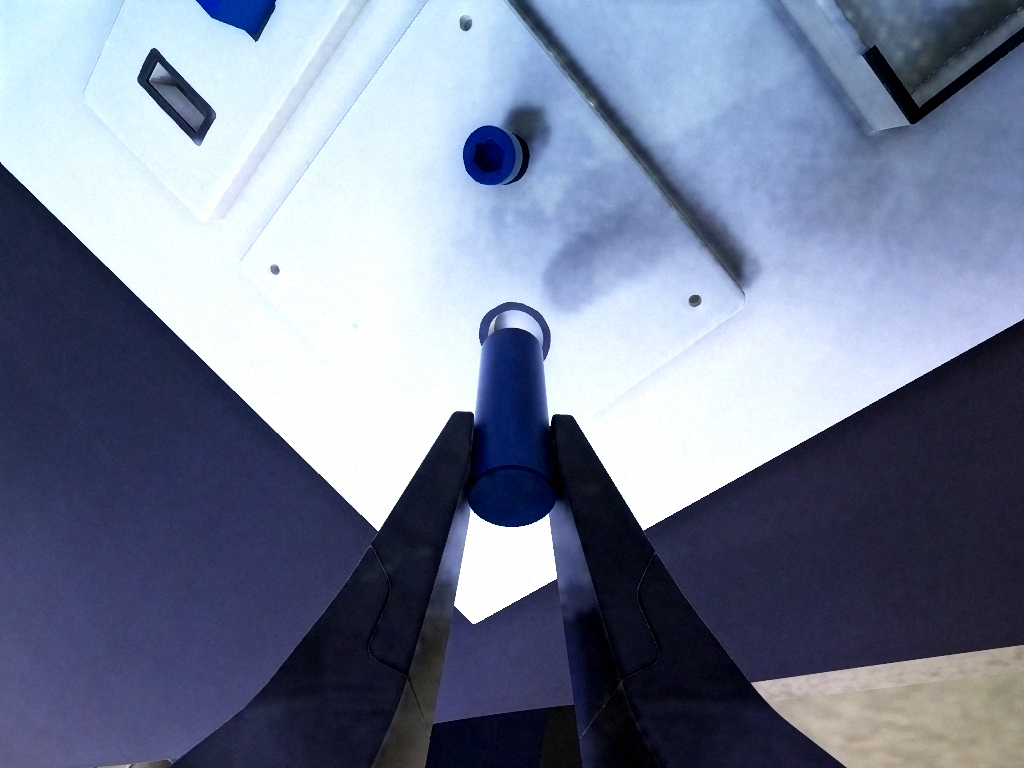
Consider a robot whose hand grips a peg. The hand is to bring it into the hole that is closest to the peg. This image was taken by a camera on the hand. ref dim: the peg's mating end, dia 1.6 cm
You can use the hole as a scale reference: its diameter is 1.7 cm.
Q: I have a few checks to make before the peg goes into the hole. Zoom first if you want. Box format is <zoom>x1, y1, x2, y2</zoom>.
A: <zoom>330, 240, 650, 560</zoom>
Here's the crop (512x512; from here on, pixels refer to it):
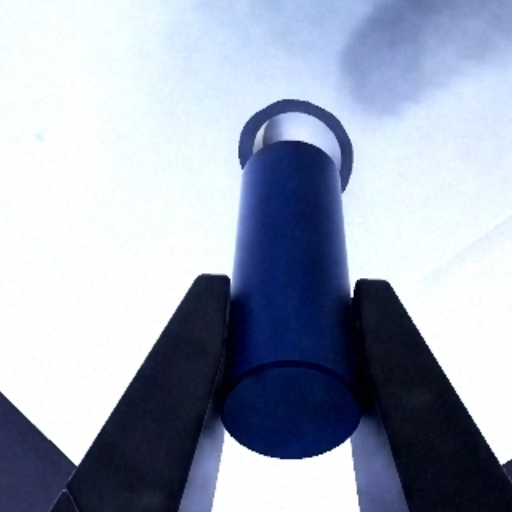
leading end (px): (290, 182)
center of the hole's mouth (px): (296, 157)
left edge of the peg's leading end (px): (241, 184)
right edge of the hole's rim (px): (341, 160)
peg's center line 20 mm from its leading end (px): (289, 256)
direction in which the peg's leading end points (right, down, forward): [0.01, -0.57, 0.82]
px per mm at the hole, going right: 5.2
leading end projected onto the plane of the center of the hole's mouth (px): (316, 145)
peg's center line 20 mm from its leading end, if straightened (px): (258, 228)
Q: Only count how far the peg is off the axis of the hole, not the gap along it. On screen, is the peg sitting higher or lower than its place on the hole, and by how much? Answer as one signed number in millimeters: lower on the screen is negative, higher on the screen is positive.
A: +2 mm
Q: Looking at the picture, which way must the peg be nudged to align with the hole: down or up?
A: Down
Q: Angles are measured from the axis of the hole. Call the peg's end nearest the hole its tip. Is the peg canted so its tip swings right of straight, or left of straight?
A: Left
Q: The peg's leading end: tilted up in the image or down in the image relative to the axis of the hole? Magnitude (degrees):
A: up, 12°
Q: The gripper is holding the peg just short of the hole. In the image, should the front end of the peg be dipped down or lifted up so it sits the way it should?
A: down
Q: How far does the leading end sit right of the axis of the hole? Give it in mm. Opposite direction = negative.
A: 4
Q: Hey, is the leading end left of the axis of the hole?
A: no
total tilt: 18°
